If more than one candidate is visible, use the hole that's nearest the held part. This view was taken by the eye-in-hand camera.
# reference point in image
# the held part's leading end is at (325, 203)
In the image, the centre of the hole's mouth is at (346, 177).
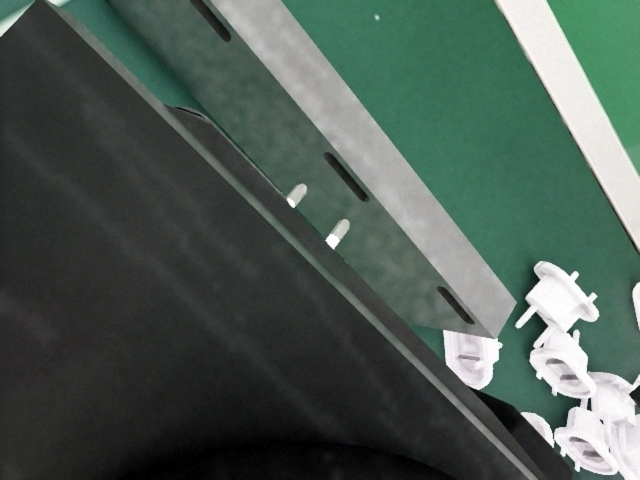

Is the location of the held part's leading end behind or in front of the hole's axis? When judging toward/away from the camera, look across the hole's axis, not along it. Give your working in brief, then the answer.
Leading end at (325, 203), hole at (346, 177)
Gap along the axis ≈ 15.9 mm
Pushed straight in, it lands at (353, 170)
Its miss has a component of 10.3 px toward the viewer
Scale that way ≈ 1.48 px/mm
Offset = 10.3 / 1.48 = 7.0 mm
Answer: In front
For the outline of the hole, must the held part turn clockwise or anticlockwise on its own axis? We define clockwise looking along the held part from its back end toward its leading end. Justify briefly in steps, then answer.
Across its leading end, its midline runs from (299, 182) to (350, 224)
Matched to the hole, that would run from (303, 180) to (346, 226)
So it's rolled about 16° anticlockwise
Answer: Clockwise
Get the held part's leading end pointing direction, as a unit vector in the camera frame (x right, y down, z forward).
[0.55, -0.73, 0.40]
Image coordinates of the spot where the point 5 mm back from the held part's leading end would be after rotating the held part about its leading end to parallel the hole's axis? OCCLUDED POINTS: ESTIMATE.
(316, 214)
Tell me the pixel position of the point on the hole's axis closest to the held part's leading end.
(319, 210)
